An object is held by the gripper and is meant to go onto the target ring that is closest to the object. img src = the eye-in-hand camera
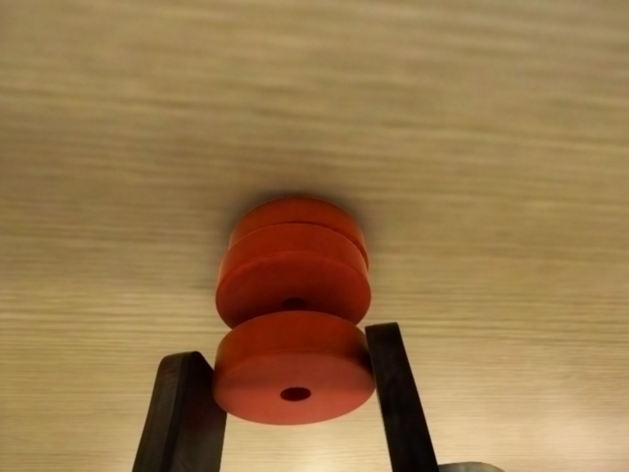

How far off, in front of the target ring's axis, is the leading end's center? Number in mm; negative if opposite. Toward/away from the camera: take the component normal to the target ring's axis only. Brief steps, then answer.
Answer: Leading end at [294, 354], target ring at [294, 307]
Gap along the axis ≈ 6.8 mm
Pushed straight on, it lands at [293, 329]
Its miss has a component of 22.3 px away from the viewer
Scale that way ≈ 2.4 px/mm
Offset = 22.3 / 2.4 = 9.3 mm
=> -9.3
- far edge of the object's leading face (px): [294, 388]
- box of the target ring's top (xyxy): [215, 253, 372, 348]
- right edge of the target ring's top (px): [372, 305]
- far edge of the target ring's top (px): [295, 348]
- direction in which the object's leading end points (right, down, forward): [-0.06, -0.69, 0.72]
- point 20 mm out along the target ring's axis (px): [296, 390]
